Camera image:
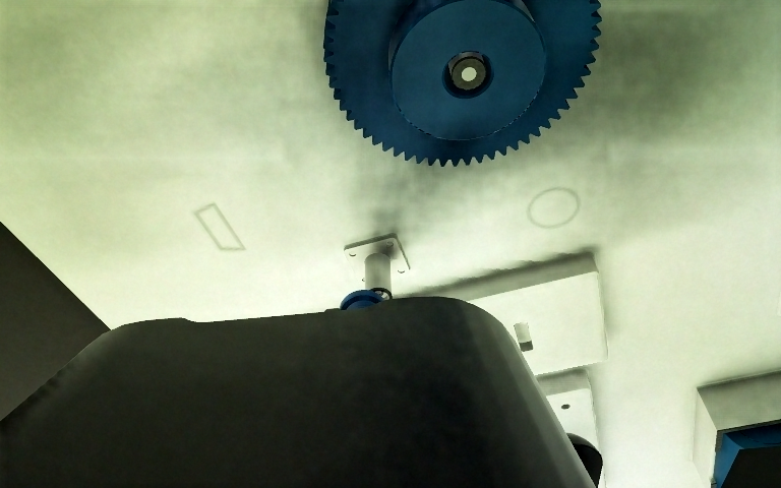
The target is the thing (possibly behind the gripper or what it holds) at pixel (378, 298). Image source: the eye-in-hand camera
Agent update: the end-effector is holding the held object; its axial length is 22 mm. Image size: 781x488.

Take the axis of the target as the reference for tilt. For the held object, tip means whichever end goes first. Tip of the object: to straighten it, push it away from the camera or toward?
Toward
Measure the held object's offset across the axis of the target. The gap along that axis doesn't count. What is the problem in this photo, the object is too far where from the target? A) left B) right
A
